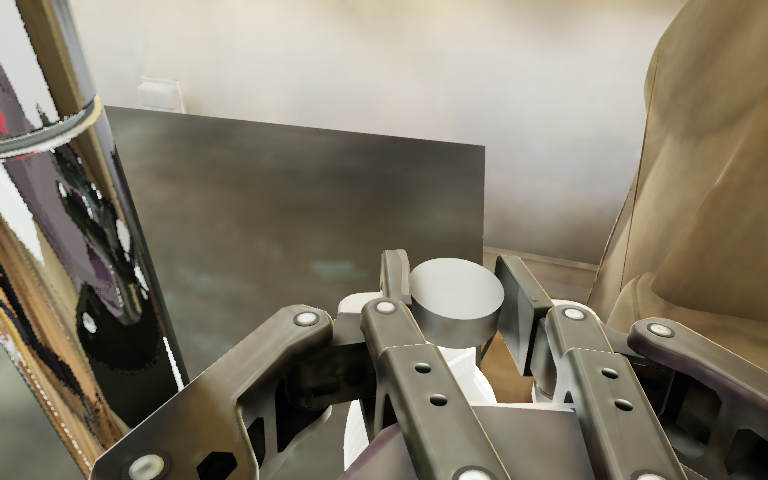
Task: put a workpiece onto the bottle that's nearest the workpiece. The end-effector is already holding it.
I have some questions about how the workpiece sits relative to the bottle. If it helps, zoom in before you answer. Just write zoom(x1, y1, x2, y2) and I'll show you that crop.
zoom(370, 260, 530, 420)
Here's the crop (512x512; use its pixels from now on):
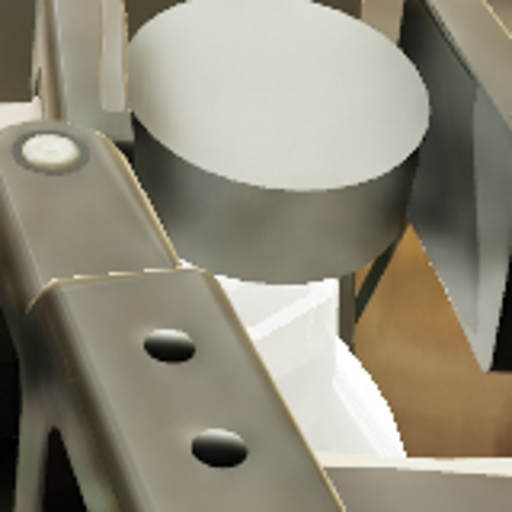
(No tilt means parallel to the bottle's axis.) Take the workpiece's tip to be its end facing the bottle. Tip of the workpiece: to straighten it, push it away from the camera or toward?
Away
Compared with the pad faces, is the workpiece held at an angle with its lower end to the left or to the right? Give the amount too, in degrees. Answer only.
0.1° left
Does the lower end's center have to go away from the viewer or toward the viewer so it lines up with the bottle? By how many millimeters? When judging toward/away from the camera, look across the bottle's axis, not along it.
7.0 mm toward
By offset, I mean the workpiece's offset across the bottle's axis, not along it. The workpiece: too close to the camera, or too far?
Too far
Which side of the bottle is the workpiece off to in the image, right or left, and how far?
Right, 3.0 mm
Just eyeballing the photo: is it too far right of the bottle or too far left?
It's too far right.
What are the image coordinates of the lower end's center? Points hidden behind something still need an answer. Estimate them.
(257, 176)
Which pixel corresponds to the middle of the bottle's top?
(217, 239)
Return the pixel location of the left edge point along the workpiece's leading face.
(112, 150)
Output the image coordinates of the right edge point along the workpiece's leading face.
(406, 203)
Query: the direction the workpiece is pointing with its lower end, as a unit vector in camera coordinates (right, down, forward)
[-0.06, 0.83, 0.56]
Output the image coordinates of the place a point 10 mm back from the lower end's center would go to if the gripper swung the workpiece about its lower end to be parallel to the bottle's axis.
(269, 104)
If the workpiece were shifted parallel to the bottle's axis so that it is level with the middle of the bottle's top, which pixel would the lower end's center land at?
(255, 193)
